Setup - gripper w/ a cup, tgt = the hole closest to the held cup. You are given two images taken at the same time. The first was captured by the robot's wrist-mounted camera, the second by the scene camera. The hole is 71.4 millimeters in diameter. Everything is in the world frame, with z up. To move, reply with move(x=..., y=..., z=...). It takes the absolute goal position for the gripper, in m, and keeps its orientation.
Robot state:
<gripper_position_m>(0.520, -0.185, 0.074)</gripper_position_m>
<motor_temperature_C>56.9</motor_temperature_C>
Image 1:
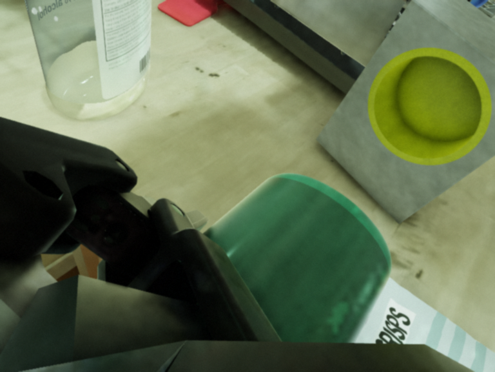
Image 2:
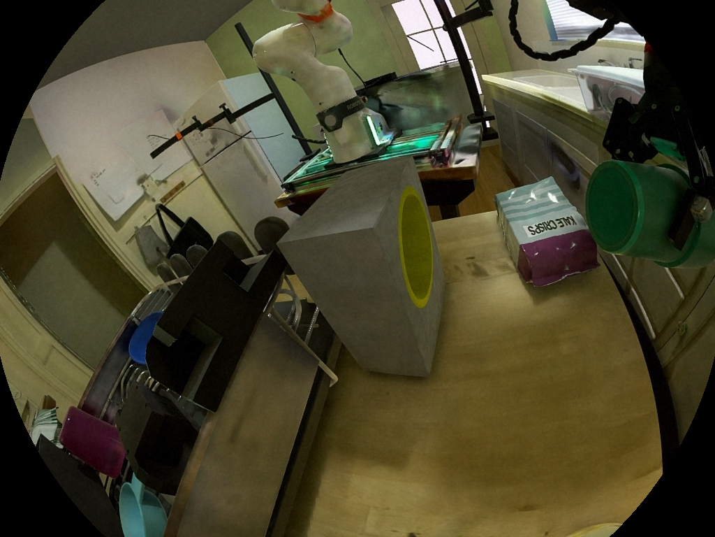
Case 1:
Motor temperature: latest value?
56.9 C

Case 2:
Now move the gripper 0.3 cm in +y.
move(x=0.520, y=-0.182, z=0.074)
